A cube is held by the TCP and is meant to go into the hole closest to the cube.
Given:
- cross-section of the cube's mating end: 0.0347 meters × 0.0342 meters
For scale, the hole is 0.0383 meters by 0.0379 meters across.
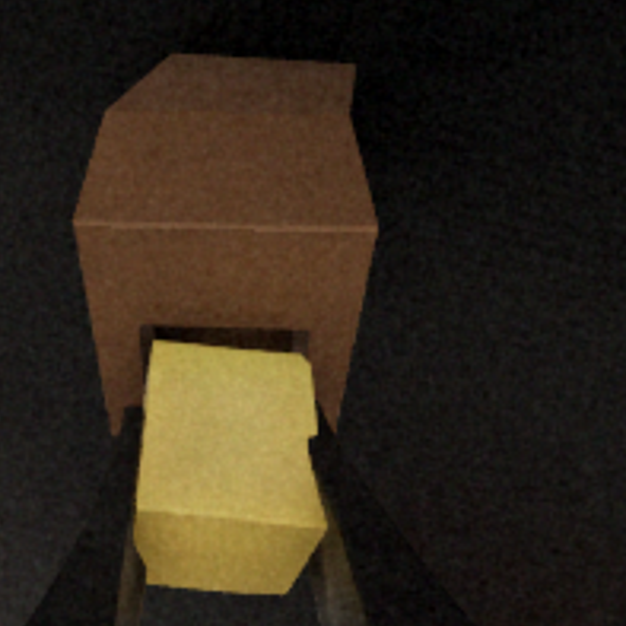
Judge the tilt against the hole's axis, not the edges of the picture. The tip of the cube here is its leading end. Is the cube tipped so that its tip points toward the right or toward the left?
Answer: Its tip points toward the left.
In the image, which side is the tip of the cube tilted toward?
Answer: Left
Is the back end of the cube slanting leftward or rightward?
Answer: It slants rightward.
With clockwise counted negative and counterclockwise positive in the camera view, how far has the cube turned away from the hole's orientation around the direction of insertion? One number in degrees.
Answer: -8°
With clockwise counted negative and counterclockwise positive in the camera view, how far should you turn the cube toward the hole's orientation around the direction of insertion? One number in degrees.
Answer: +8°
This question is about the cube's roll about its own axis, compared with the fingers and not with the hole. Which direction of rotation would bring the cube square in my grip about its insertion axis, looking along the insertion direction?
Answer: Counterclockwise
